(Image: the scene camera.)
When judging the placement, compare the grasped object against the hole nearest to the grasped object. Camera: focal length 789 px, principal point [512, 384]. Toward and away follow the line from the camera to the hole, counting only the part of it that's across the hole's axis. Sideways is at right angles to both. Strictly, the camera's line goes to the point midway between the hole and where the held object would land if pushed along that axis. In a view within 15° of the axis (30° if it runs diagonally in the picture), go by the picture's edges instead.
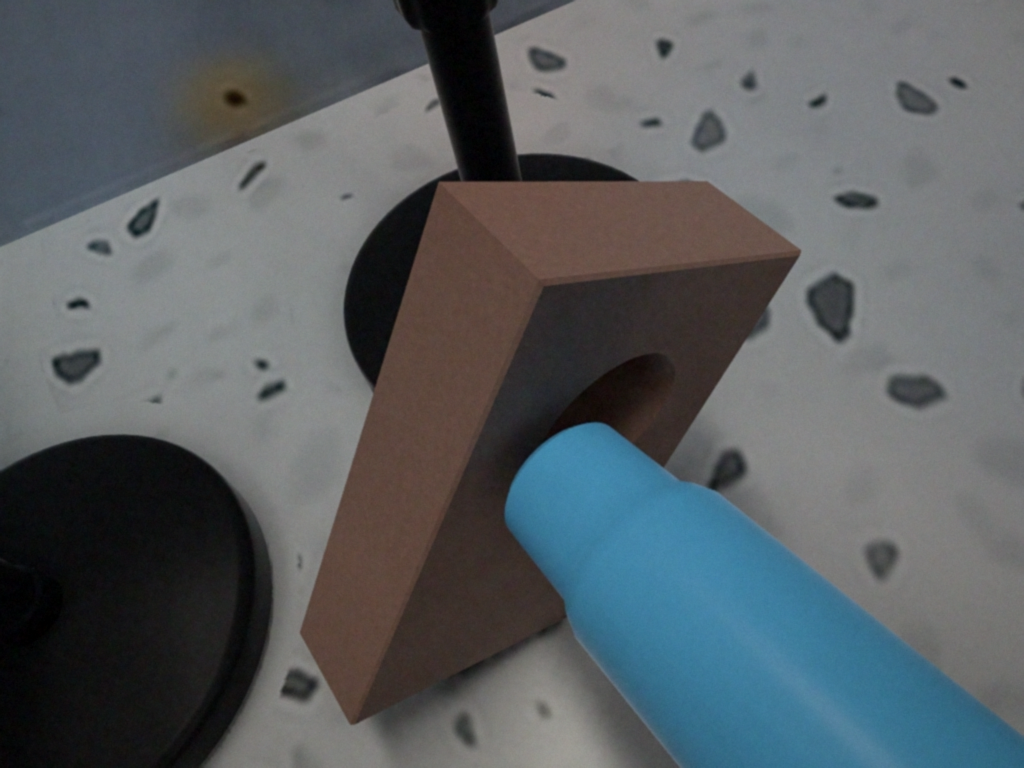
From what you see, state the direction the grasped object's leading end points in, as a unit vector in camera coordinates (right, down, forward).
[-0.58, -0.54, 0.61]
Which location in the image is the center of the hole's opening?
[607, 422]
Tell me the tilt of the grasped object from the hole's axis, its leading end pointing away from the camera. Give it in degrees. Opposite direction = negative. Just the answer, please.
7.5
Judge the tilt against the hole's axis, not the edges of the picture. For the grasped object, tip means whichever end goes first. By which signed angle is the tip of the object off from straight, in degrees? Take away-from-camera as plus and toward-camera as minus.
+7.5°
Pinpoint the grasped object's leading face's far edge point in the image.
[582, 499]
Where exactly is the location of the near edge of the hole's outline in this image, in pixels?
[583, 390]
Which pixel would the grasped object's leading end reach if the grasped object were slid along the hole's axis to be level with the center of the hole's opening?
[535, 450]
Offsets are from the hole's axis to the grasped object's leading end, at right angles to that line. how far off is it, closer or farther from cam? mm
closer, 11.3 mm
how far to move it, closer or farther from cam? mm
farther, 11.3 mm
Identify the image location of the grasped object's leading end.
[557, 476]
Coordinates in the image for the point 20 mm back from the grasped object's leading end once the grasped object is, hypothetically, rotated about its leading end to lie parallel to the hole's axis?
[640, 571]
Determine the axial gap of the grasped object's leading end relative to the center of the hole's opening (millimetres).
6.0
